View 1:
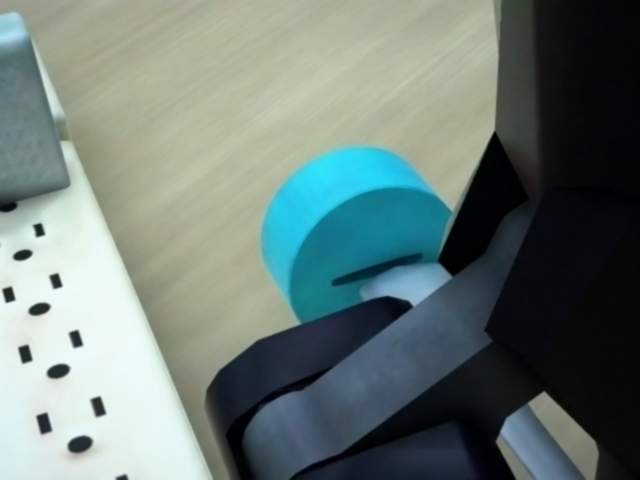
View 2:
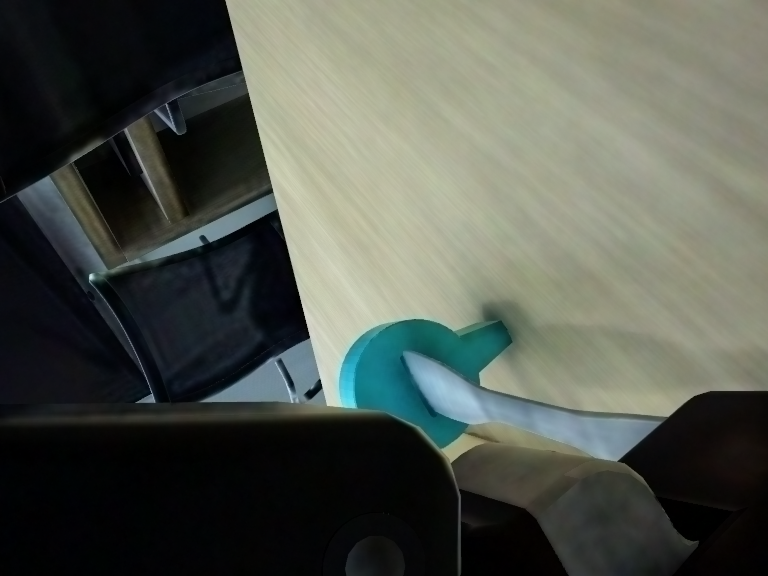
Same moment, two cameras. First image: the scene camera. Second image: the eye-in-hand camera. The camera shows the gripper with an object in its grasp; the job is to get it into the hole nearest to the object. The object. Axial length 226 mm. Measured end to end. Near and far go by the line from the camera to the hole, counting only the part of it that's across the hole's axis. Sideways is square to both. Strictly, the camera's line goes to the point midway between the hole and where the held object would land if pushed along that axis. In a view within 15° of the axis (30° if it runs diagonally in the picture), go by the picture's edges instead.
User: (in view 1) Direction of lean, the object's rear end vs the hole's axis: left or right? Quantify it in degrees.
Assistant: Left, 1°

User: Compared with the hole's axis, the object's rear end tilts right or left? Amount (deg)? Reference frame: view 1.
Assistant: Left, 1°

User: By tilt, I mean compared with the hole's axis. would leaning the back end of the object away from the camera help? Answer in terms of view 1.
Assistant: yes

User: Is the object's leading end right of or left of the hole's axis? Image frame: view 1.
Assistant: Right

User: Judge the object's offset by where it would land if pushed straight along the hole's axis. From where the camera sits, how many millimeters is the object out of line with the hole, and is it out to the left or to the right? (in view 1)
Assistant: 3.5 mm, to the right
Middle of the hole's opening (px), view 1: (377, 269)
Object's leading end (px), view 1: (396, 269)
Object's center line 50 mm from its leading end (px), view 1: (477, 384)
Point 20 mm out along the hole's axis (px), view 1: (410, 313)
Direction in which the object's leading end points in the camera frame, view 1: [-0.29, -0.46, 0.84]
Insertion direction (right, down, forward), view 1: [-0.33, -0.48, 0.81]
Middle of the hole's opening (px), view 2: (418, 386)
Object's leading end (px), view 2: (415, 378)
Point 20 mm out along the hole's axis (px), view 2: (440, 389)
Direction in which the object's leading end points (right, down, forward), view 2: [-0.27, 0.04, 0.96]
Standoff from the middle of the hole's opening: 2.9 mm
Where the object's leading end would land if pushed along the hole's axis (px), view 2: (412, 377)
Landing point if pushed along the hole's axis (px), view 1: (391, 263)

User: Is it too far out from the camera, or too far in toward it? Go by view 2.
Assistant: Too far in toward the camera, 2.6 mm.

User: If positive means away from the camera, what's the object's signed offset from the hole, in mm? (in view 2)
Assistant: -2.6 mm
